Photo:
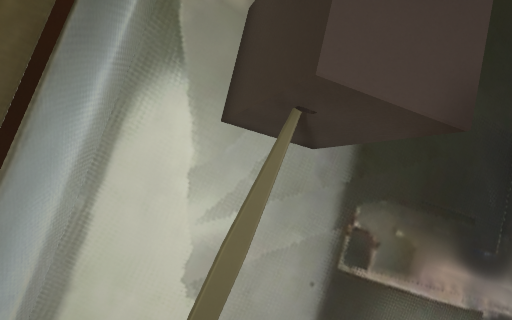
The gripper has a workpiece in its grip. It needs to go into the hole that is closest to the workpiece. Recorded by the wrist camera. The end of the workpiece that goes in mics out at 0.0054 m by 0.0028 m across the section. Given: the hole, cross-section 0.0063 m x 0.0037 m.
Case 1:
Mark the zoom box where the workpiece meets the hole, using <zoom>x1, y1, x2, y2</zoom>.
<zoom>220, 70, 350, 200</zoom>
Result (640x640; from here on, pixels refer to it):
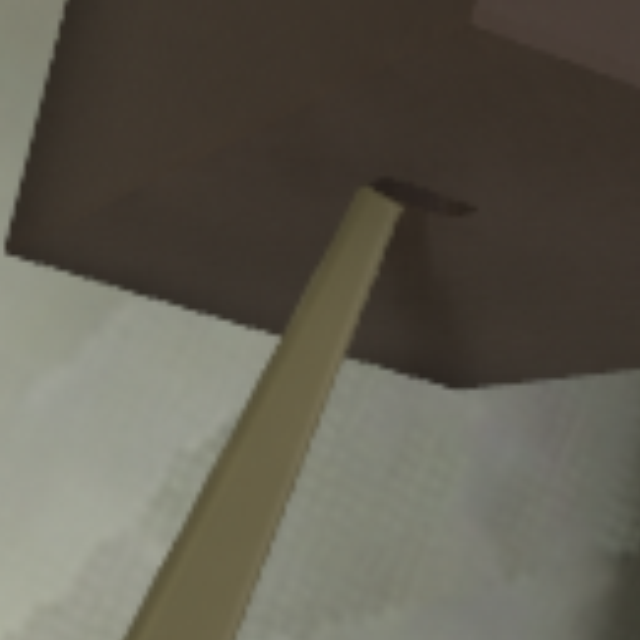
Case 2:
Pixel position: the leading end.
(380, 197)
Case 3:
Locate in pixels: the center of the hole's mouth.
(420, 197)
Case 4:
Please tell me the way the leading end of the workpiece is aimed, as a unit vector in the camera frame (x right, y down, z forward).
[0.41, -0.90, 0.11]
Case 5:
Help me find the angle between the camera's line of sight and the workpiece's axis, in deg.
74.5 degrees
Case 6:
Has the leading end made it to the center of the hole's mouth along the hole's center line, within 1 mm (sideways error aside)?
yes
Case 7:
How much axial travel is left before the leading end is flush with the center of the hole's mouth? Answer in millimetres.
0.9 mm
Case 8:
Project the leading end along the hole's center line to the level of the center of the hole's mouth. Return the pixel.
(384, 181)
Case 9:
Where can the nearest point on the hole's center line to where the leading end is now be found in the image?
(417, 213)
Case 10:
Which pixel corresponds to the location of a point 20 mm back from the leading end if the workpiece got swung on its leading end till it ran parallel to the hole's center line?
(302, 542)
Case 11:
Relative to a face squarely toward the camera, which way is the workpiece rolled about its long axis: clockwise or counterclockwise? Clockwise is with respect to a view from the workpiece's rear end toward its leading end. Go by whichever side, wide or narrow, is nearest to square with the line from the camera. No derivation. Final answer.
clockwise
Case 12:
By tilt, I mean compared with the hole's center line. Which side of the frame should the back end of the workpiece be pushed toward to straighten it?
Right
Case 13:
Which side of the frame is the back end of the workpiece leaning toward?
Left
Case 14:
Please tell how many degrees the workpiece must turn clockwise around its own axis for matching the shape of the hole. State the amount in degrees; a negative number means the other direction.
+4.9
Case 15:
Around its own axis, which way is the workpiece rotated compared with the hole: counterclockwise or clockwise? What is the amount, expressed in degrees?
counterclockwise, 4.9 degrees
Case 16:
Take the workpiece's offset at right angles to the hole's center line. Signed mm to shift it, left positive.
-2.2 mm
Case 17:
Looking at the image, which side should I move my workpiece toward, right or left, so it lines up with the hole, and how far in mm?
Right, 2.2 mm
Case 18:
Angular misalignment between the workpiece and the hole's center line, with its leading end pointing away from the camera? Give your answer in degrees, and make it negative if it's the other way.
+0.9
